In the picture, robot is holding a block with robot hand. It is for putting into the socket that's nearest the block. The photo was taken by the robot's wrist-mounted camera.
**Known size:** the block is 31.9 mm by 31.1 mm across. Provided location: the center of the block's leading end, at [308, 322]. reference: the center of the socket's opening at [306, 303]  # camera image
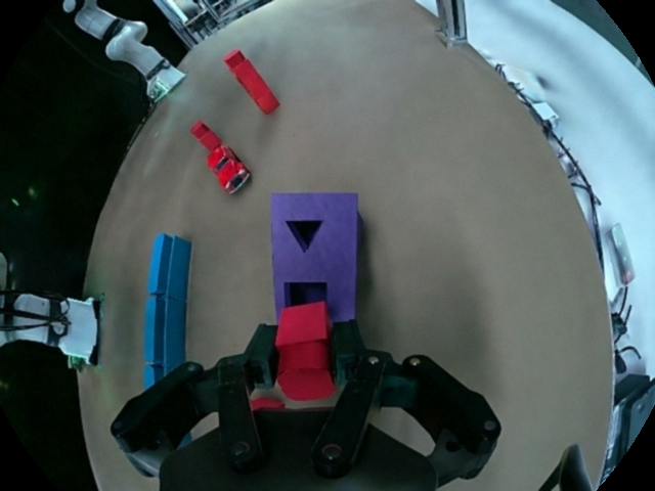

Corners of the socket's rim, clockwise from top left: [283, 282], [327, 282], [327, 322], [286, 322]
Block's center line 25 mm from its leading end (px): [307, 345]
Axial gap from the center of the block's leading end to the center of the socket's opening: 15 mm
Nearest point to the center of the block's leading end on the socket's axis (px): [305, 310]
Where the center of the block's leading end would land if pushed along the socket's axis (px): [309, 313]
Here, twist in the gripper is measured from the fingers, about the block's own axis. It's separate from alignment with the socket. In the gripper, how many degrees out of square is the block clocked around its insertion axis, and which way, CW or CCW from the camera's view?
8° CCW
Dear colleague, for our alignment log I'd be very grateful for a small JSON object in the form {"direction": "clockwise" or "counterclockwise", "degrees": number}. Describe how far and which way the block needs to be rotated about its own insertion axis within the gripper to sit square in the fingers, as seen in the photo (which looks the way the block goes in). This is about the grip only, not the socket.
{"direction": "clockwise", "degrees": 8}
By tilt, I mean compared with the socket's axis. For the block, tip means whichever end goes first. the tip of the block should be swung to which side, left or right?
right
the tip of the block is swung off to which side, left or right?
left
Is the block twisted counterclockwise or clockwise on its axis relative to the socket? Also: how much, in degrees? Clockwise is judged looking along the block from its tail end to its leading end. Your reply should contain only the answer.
12° counterclockwise
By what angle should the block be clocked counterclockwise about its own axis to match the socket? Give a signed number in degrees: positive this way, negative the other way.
-12
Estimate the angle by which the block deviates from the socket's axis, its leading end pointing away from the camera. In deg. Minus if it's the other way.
-11
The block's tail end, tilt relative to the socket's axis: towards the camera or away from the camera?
Away
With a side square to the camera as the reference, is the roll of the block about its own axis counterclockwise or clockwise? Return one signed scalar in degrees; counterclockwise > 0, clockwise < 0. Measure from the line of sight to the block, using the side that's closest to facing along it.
15
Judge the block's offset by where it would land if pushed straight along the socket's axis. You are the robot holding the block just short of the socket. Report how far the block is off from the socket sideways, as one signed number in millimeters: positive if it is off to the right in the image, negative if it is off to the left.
+3 mm
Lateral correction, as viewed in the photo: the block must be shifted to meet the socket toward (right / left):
Left
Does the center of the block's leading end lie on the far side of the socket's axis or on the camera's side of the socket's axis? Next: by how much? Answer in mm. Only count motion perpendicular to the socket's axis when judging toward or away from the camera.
9 mm to the far side
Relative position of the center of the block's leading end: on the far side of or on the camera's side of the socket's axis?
Far side
